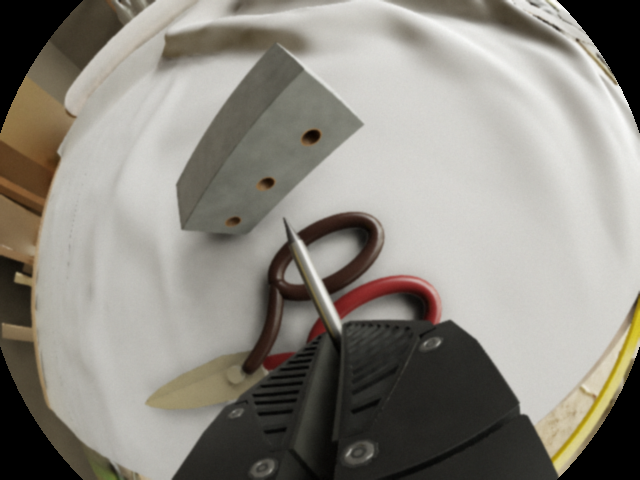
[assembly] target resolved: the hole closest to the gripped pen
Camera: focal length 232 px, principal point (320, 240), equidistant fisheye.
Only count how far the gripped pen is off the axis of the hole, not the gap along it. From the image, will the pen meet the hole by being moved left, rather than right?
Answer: Yes

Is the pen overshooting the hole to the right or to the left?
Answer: right

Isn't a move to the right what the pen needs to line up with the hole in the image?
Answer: No

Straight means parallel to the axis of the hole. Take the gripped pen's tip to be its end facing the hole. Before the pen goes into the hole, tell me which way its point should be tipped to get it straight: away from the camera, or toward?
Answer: Away

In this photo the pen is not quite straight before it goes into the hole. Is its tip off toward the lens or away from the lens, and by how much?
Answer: Toward the lens, 4.5°

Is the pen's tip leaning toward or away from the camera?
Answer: It's leaning toward the camera.
